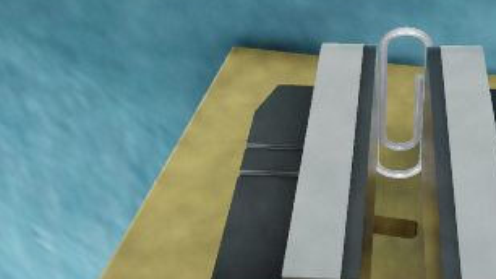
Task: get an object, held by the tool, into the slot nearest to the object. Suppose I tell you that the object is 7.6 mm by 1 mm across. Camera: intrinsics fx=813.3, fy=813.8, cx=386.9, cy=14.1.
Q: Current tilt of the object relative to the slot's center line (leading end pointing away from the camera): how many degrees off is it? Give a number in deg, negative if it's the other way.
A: 10
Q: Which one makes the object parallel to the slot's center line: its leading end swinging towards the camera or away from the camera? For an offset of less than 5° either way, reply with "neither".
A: towards
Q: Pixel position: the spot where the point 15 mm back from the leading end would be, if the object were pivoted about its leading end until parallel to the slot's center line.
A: (401, 93)
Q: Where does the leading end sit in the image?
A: (398, 176)
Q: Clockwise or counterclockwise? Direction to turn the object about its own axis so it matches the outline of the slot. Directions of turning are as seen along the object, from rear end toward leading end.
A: clockwise
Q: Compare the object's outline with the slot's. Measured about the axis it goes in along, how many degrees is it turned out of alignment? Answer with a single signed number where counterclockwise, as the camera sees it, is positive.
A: +9 degrees
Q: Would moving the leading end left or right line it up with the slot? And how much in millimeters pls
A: left, 2 mm
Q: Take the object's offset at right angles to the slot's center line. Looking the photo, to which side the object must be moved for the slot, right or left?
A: Left
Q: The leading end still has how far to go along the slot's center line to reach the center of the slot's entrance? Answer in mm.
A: 12 mm
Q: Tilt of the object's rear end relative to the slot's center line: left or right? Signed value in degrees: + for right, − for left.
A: 0
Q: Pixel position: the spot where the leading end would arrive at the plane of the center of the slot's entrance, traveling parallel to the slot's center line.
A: (396, 234)
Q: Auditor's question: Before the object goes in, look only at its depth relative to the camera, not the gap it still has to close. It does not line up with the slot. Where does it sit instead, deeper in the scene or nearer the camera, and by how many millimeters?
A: Nearer the camera, 2 mm
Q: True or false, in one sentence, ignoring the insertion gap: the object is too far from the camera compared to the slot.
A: False, it is not too far from the camera.
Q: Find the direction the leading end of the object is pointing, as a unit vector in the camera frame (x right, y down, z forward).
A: [-0.01, 0.74, 0.67]
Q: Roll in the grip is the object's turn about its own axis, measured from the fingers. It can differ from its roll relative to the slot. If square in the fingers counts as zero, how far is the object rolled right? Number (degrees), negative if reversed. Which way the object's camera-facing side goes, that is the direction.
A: 1
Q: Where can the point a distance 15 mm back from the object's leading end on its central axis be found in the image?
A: (400, 106)
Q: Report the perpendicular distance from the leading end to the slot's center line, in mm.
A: 2 mm
